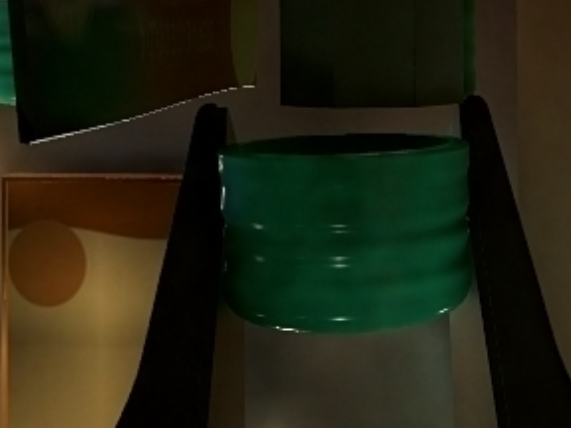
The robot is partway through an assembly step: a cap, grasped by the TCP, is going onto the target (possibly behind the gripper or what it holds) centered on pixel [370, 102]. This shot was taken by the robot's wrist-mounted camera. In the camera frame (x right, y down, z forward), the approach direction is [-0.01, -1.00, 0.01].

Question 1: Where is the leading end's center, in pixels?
[344, 143]
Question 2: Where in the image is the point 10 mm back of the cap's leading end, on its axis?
[346, 240]
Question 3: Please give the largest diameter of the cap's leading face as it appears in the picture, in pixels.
251 px
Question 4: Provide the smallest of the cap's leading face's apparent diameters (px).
24 px
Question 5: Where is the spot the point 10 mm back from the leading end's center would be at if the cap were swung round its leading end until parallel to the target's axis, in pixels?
[345, 240]
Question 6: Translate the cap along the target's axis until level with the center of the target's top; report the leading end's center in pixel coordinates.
[344, 105]
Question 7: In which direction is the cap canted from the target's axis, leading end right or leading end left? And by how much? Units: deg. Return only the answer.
left, 1°
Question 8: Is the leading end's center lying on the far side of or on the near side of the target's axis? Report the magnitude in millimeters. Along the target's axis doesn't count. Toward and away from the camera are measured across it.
Can't tell exactly from this view: probably between 8.0 mm to the near side and 7.0 mm to the far side. A closer look or another angle would help.
